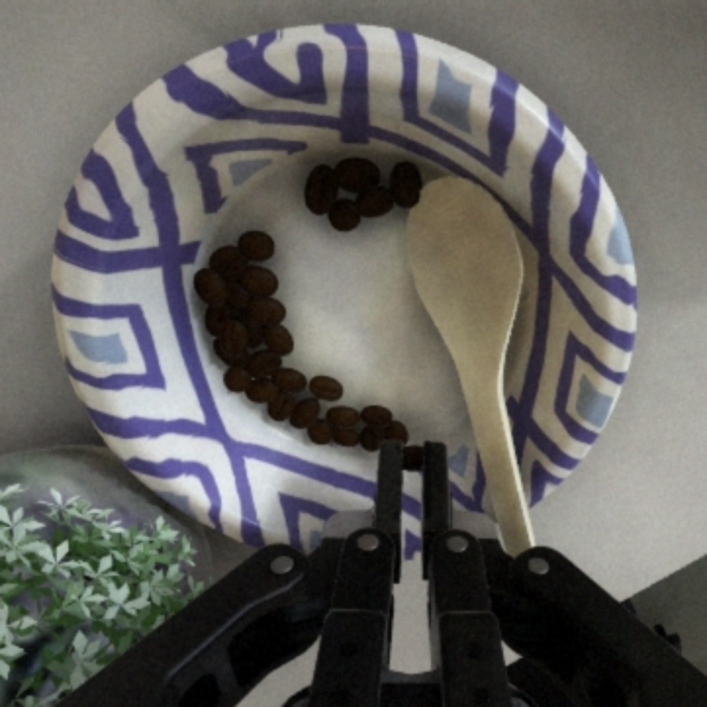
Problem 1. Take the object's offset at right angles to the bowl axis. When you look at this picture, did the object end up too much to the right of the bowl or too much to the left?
right
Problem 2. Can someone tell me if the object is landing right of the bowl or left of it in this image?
It's landing right of it.
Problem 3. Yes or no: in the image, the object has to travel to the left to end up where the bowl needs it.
Yes
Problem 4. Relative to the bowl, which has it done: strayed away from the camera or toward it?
away
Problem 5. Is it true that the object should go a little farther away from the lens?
No
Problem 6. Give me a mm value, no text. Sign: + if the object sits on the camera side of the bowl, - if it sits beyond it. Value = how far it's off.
-26.1
